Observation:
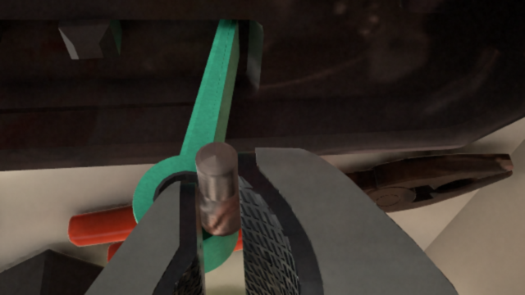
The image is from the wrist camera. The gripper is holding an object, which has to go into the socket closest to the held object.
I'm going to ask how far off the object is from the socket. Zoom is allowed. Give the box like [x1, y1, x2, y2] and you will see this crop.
[130, 35, 390, 295]
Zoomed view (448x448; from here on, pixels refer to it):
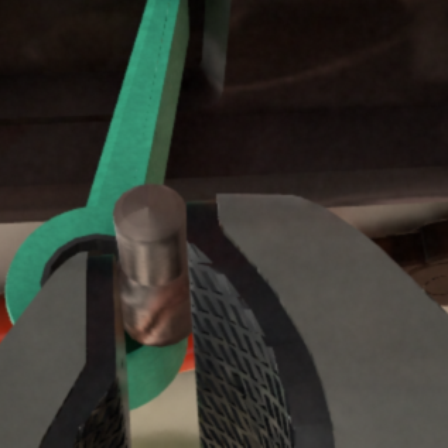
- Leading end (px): [161, 317]
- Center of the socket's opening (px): [94, 280]
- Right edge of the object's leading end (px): [200, 309]
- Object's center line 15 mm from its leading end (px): [152, 238]
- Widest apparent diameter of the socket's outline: 97 px
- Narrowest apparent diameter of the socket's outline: 82 px
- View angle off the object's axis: 32 degrees
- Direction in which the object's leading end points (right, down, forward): [0.00, 0.63, 0.78]

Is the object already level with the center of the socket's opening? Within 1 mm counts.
Yes
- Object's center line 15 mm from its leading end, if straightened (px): [153, 250]
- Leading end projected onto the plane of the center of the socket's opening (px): [161, 320]

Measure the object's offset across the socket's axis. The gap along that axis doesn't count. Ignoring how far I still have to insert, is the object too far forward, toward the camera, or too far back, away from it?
It's too far forward.

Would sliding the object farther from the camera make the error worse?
No

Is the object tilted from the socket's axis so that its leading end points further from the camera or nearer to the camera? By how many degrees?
6 degrees nearer
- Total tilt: 6 degrees
